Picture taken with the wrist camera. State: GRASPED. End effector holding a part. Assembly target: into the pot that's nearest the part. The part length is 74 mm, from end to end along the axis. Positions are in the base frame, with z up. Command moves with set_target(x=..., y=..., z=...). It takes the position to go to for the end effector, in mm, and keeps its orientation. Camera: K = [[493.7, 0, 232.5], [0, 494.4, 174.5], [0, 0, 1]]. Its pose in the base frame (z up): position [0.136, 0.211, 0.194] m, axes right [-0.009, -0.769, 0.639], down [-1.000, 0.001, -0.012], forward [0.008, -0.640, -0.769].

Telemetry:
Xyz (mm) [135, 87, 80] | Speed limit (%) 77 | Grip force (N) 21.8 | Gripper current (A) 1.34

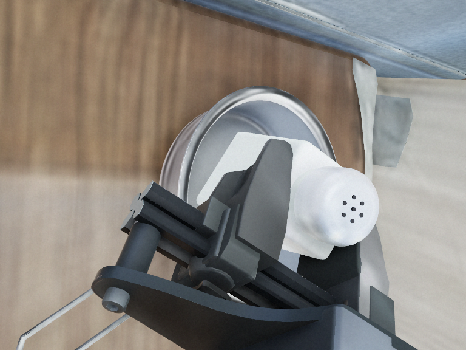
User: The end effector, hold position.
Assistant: set_target(x=135, y=87, z=80)
